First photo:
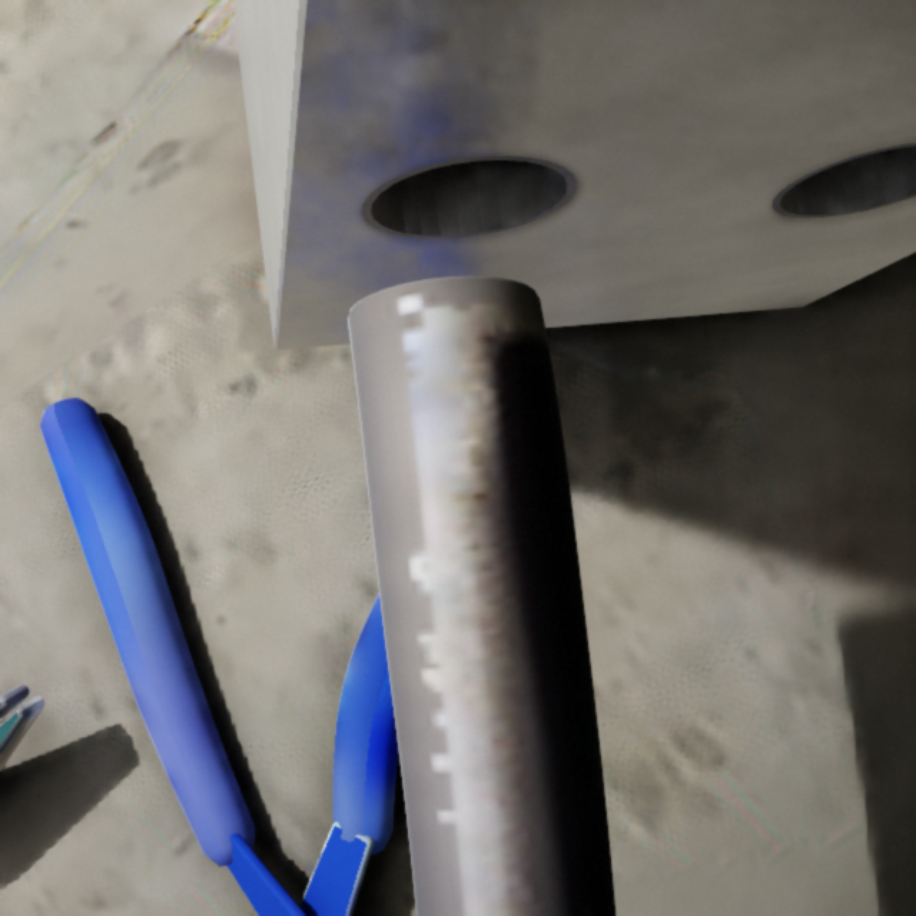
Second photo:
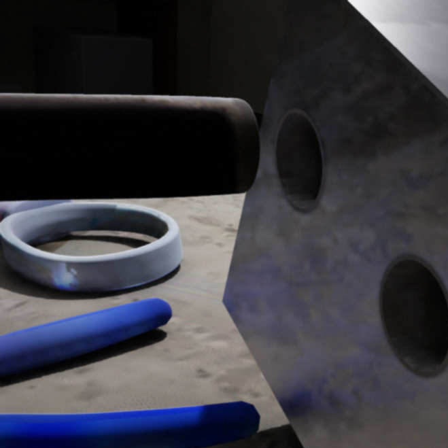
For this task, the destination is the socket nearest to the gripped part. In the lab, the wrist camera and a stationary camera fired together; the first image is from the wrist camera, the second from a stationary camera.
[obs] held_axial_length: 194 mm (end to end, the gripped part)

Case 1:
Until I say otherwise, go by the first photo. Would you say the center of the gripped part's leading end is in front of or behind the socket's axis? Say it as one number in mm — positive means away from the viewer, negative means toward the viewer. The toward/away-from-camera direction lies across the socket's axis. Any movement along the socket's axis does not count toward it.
-1.7
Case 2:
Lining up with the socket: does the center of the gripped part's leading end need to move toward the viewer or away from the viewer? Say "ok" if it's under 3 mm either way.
ok
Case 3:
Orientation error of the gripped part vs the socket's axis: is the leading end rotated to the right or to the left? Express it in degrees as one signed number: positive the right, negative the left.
1
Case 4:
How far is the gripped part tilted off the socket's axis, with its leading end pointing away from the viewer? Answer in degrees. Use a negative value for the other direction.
-1
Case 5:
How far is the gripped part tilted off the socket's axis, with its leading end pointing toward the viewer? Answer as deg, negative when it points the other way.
1
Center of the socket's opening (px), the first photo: [469, 202]
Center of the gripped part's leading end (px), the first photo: [442, 301]
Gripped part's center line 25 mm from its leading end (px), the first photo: [476, 563]
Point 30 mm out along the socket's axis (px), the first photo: [513, 504]
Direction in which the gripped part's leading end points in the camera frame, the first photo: [-0.13, -0.99, 0.08]
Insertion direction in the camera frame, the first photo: [-0.14, -0.99, 0.10]
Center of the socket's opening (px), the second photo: [298, 161]
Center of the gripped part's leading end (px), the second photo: [243, 146]
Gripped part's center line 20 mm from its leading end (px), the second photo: [136, 146]
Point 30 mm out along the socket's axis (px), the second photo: [144, 162]
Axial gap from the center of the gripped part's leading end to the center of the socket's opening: 10.0 mm
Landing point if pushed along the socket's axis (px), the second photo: [289, 147]
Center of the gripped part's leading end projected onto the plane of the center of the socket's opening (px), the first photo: [428, 201]
